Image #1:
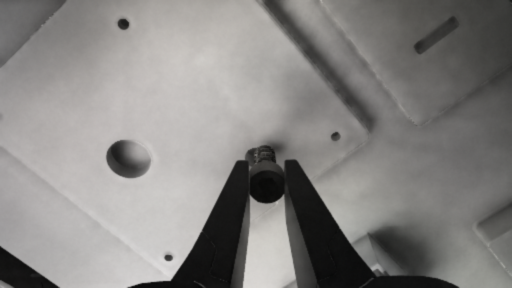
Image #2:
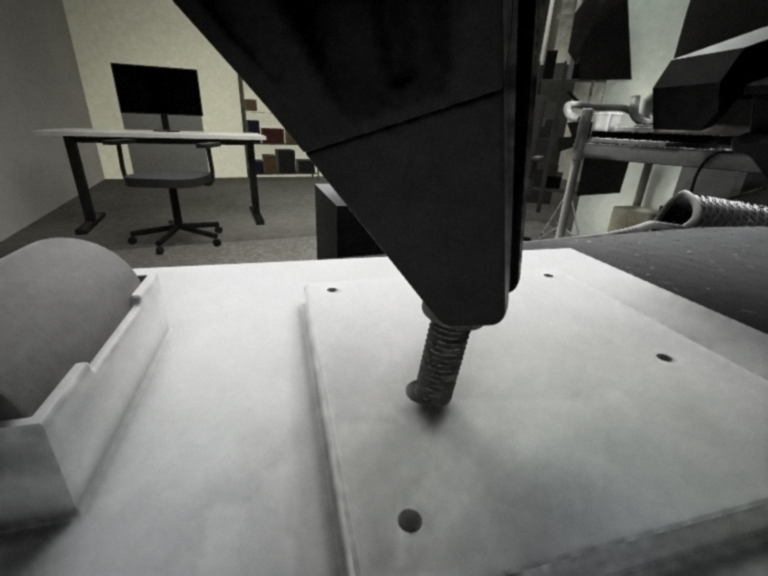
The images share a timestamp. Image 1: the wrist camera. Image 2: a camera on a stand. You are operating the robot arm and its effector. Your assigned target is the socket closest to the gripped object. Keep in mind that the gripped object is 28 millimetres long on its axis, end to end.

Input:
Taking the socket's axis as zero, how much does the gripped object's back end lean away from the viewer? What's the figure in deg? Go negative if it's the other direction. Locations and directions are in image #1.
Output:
-7
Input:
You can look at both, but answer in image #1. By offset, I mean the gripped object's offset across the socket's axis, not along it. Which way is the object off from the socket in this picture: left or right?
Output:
right
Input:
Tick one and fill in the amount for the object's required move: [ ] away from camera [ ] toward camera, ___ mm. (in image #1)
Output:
Away from camera, 2 mm
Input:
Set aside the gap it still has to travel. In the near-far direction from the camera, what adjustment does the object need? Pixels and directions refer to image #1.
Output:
Move it farther from the camera.
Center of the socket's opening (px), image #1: (256, 157)
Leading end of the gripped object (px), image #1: (264, 154)
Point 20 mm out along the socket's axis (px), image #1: (258, 185)
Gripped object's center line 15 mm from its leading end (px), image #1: (265, 170)
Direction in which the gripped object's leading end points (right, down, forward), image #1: [-0.02, -0.37, 0.93]
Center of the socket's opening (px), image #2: (425, 391)
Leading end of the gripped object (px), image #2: (432, 395)
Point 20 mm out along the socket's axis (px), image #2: (432, 313)
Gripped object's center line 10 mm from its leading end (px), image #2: (442, 357)
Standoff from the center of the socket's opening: 2 mm
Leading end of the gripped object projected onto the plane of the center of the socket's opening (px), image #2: (431, 402)
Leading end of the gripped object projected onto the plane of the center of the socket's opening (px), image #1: (264, 151)
